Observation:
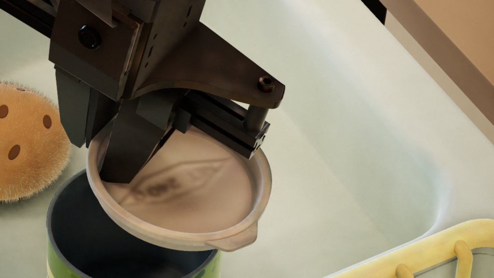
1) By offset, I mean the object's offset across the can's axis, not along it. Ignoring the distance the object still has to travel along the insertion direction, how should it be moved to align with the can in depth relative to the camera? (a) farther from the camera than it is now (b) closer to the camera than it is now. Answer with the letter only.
a
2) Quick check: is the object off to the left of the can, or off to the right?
It's off to the right.
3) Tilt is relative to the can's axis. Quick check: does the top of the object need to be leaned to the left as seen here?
Yes.
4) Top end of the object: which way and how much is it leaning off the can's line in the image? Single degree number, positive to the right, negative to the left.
7°
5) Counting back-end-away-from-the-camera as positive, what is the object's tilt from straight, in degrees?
2 degrees
